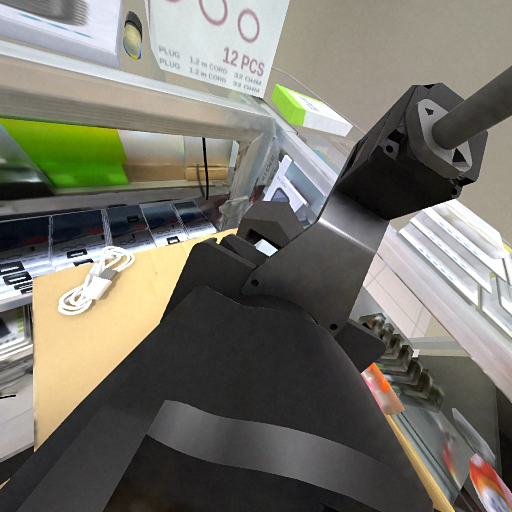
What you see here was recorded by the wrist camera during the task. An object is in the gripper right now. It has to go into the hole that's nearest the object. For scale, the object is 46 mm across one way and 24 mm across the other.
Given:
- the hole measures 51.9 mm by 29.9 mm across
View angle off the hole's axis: 48°
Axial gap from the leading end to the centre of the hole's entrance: 4.6 mm
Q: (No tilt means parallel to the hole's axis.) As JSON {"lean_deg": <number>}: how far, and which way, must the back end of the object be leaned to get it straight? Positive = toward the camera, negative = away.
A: {"lean_deg": 10}
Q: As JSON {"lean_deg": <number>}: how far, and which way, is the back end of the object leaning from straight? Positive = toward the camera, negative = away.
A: {"lean_deg": -10}
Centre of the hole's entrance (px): [262, 245]
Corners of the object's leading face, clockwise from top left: [254, 244], [263, 237], [291, 258], [280, 262]
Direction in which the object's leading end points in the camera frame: [0.42, -0.79, 0.45]
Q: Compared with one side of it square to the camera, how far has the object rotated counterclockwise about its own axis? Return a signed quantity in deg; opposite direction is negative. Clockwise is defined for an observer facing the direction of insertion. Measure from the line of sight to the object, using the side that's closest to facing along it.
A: -21
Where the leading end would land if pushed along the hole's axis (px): [273, 248]
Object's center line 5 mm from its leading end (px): [271, 254]
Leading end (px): [272, 251]
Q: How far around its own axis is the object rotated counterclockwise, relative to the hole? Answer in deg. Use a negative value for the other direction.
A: -13
